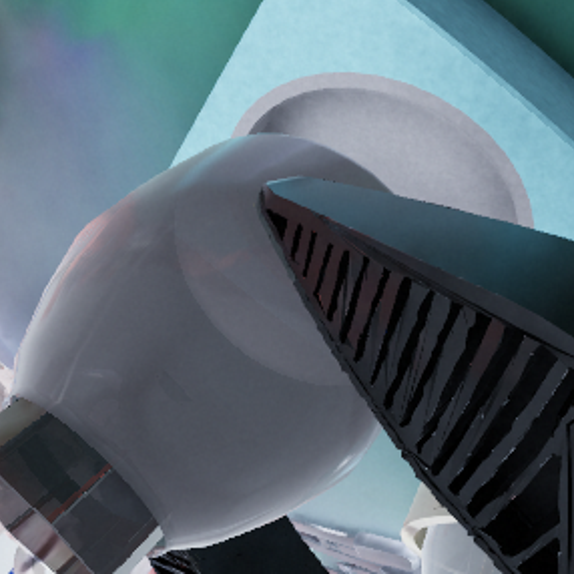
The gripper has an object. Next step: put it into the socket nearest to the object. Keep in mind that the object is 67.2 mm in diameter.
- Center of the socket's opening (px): [367, 224]
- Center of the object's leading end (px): [293, 271]
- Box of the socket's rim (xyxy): [236, 87, 518, 326]
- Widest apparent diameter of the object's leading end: 288 px
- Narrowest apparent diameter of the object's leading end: 221 px
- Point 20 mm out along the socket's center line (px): [333, 284]
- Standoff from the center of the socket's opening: 14 mm
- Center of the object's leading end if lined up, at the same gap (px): [344, 264]
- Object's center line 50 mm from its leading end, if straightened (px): [167, 449]

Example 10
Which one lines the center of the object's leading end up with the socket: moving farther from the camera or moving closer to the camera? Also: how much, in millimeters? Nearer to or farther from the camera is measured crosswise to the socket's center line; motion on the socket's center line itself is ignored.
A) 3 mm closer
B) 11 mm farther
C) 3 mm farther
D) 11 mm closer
D

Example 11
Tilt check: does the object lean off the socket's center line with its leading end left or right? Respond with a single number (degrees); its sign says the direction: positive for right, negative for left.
+5.7

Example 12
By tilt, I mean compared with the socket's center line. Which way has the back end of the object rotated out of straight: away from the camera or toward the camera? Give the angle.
Toward the camera, 11.2°

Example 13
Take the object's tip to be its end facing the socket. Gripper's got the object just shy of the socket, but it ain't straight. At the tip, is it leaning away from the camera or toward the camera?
Away

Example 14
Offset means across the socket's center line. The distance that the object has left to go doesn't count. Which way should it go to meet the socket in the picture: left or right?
Right

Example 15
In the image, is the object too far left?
Yes
